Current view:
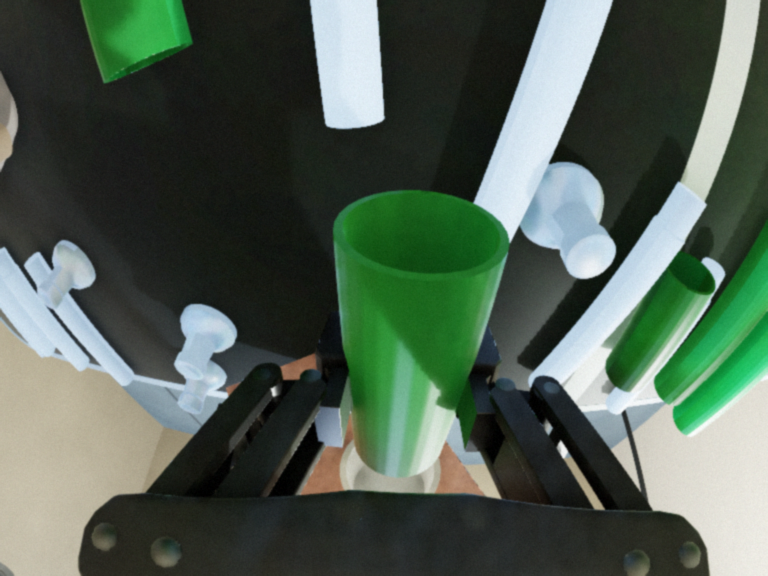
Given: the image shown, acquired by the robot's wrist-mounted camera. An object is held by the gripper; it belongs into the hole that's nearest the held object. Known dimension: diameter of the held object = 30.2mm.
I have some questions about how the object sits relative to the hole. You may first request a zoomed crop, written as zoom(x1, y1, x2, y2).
zoom(180, 146, 610, 576)
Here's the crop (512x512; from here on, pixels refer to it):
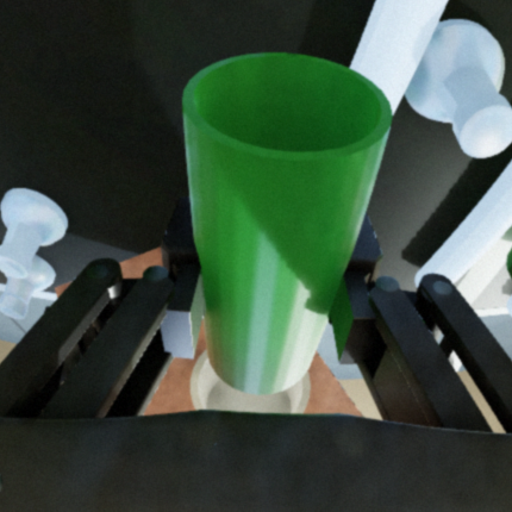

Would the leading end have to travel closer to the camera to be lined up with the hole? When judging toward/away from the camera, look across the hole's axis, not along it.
Yes

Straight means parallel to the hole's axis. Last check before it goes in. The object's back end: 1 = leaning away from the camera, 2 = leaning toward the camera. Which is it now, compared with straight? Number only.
1

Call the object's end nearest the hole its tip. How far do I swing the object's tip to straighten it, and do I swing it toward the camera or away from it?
4°, away from the camera

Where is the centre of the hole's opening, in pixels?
(250,384)

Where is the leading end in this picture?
(260,345)

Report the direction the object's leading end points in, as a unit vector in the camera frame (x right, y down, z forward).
[-0.02, 0.77, 0.64]

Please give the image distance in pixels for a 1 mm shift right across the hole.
3.0

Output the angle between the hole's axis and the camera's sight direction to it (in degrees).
16°

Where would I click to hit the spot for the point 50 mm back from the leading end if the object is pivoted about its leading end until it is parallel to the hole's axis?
(270,244)

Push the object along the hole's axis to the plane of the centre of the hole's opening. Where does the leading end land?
(257,371)
